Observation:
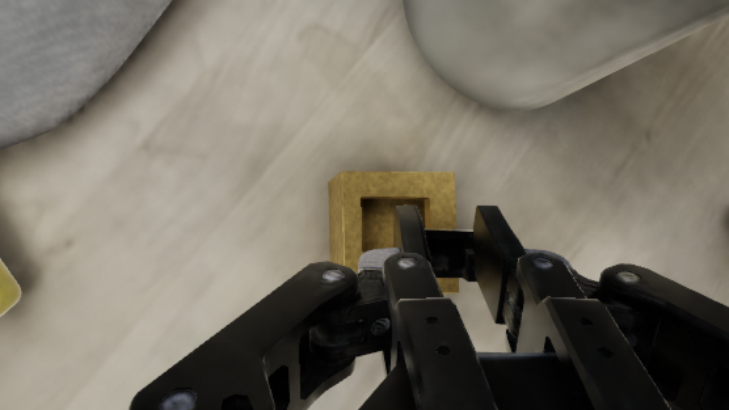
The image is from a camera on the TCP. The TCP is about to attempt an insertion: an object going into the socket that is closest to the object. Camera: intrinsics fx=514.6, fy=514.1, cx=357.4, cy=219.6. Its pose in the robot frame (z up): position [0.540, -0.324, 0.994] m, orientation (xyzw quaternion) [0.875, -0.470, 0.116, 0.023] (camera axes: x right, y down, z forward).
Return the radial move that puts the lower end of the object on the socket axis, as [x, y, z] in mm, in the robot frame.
[2.8, 14.9, 0.0]
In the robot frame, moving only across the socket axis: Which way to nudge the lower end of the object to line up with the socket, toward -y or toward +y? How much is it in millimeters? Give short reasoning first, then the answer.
Move toward the bottom of the picture ≈ -11.6 mm, along [-0.78, -0.63, 0.00]
Move further from the camera ≈ -9.8 mm, along [0.63, -0.78, 0.00]
y: -11.6 × -0.63 + -9.8 × -0.78 = 15.0 mm
=> 15.0 mm +y
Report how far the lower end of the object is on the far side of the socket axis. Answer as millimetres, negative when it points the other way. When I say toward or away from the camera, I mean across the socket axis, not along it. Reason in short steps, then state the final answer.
Leading end at [440, 253], socket at [397, 224]
Gap along the axis ≈ 14.0 mm
Pushed straight in, it lands at [425, 253]
Its miss has a component of 25.6 px further from the camera
Scale that way ≈ 2.6 px/mm
Offset = 25.6 / 2.6 = 9.8 mm
=> +9.8
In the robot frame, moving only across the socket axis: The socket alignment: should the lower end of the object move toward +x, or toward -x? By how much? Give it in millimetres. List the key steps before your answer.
Move toward the bottom of the picture ≈ -11.6 mm, along [-0.78, -0.63, 0.00]
Move further from the camera ≈ -9.8 mm, along [0.63, -0.78, 0.00]
x: -11.6 × -0.78 + -9.8 × 0.63 = 2.9 mm
=> 2.9 mm +x
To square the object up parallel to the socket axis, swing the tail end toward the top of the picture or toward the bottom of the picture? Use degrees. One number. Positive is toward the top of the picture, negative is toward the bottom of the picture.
+10
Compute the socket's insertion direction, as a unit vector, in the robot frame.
[0.00, 0.00, -1.00]
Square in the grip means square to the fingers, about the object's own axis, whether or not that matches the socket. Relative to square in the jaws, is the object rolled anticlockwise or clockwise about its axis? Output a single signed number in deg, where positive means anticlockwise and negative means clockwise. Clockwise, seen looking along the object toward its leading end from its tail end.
0
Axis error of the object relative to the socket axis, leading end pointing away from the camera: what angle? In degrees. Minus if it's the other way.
+13
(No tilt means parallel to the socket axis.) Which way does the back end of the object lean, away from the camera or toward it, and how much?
Toward the camera, 13 degrees.
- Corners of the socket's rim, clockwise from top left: [360, 196], [430, 196], [432, 251], [362, 253]
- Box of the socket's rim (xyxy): [360, 196, 432, 253]
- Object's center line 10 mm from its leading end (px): [445, 258]
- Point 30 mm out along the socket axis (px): [426, 218]
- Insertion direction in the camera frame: [-0.22, 0.07, 0.97]
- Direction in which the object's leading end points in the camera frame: [-0.02, -0.12, 0.99]
